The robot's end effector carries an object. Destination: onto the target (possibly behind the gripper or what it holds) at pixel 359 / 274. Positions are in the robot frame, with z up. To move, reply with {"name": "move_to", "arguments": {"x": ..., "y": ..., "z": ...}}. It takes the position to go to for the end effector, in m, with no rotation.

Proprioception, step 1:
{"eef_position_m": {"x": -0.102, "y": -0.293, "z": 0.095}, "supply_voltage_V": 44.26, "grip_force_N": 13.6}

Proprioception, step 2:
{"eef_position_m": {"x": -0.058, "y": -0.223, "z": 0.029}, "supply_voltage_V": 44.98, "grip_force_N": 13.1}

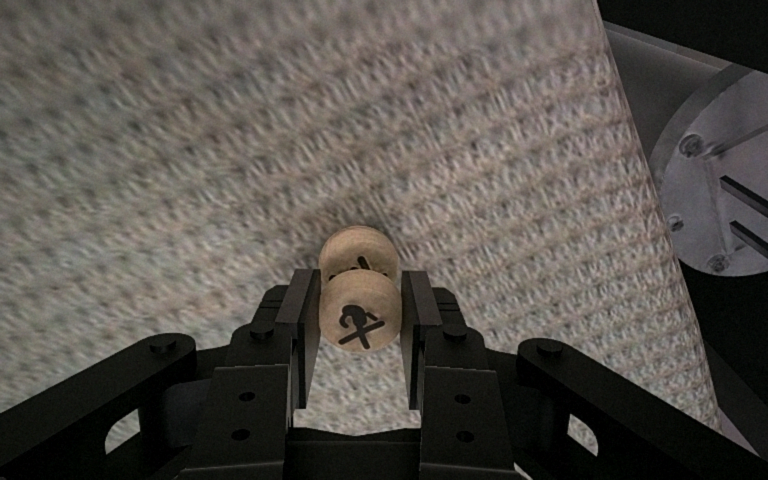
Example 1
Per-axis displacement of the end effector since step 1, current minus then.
{"x": 0.044, "y": 0.070, "z": -0.066}
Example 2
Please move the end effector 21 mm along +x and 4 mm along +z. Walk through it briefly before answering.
Now at {"x": -0.058, "y": -0.223, "z": 0.029}
Move by {"x": 0.021, "y": 0.000, "z": 0.004}
x: -0.058 + 0.021 = -0.037
y: -0.223 + 0.000 = -0.223
z: 0.029 + 0.004 = 0.033
=> {"name": "move_to", "arguments": {"x": -0.037, "y": -0.223, "z": 0.033}}
